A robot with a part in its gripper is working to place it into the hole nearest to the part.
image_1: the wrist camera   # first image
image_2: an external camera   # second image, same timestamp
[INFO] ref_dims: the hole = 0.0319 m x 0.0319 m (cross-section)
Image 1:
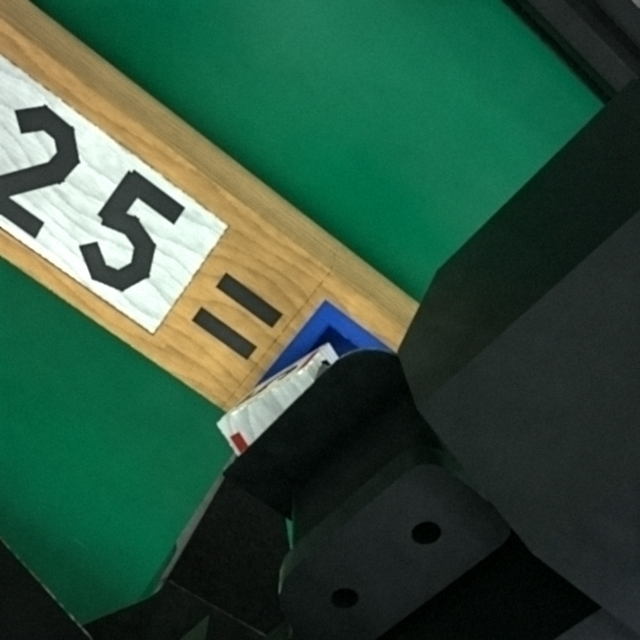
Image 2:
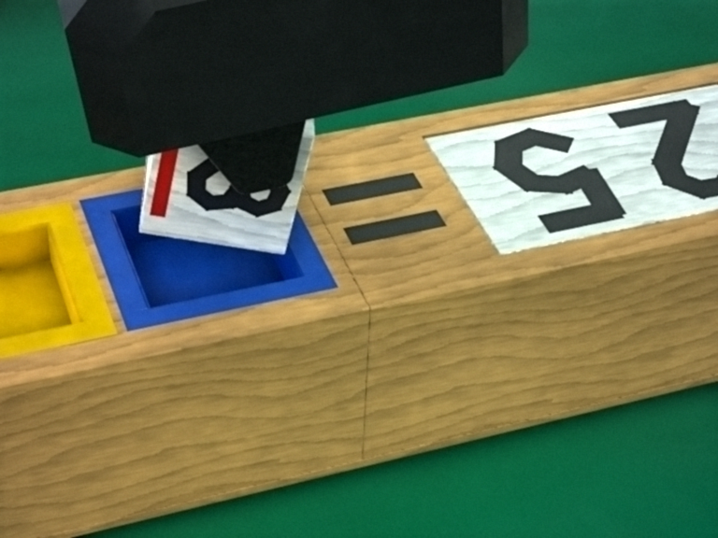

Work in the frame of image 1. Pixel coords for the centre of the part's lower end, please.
(315, 405)
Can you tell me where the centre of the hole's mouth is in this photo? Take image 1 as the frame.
(338, 390)
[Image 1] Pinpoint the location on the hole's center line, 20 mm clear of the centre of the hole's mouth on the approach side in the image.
(334, 422)
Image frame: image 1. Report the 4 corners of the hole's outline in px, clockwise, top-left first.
(328, 324), (409, 384), (346, 451), (269, 397)
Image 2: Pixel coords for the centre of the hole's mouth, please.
(205, 242)
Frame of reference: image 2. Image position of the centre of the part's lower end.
(213, 200)
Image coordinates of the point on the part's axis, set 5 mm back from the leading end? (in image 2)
(218, 182)
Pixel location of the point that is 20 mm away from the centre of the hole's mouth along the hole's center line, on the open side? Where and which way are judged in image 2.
(202, 166)
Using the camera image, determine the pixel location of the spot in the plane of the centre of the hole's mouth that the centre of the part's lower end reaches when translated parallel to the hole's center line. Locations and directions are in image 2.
(214, 222)
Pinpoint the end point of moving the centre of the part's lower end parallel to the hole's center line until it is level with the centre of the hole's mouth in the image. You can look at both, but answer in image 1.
(317, 397)
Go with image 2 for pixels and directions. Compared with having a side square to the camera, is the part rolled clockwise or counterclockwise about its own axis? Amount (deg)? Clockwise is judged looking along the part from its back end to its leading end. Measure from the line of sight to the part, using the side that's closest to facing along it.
counterclockwise, 6 degrees
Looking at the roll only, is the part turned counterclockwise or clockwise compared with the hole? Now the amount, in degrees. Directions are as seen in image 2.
clockwise, 18 degrees
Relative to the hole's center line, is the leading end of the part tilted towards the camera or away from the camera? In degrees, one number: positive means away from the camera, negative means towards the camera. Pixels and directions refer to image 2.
-1
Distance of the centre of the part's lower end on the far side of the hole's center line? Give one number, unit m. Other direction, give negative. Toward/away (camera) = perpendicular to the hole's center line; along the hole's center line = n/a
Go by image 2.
0.0068
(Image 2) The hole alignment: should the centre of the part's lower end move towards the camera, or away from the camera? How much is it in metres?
towards, 0.0068 m
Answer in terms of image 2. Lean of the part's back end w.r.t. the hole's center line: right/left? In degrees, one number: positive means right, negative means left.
11
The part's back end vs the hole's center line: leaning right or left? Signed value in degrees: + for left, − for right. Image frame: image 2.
-11
